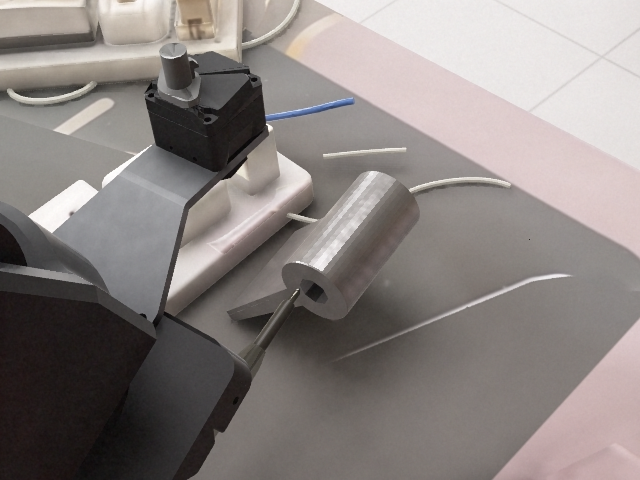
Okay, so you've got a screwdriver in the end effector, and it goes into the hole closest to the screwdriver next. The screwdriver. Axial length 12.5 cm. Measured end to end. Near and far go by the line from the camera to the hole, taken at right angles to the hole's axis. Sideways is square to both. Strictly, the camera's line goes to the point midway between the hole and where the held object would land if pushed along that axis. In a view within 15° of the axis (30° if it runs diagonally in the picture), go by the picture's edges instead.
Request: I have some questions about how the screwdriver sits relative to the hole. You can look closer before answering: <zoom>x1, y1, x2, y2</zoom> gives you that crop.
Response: <zoom>230, 220, 380, 370</zoom>
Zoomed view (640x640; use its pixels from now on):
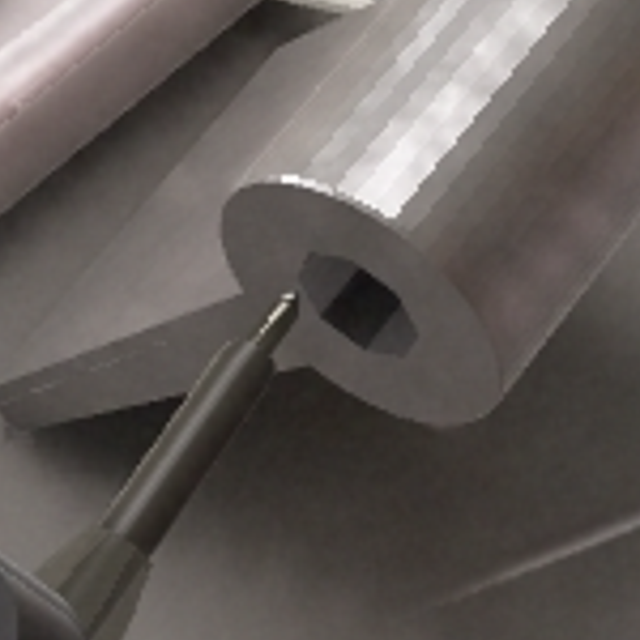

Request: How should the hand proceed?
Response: Swing the screwdriver's tail end 4.2° to the left and 10.3° nearer to the camera, pivoting on its leading end. Move the screwdriver 5.2 mm to the right and 3.3 mm further from the camera. Then push it straight in.

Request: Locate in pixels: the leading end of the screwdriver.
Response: [302, 284]

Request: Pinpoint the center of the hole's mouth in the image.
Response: [357, 305]

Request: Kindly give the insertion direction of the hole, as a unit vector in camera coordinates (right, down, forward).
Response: [0.55, -0.66, 0.51]

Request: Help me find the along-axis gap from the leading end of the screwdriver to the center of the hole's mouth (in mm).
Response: 3.7

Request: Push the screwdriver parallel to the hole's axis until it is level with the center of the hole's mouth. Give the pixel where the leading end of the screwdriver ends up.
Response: [324, 257]
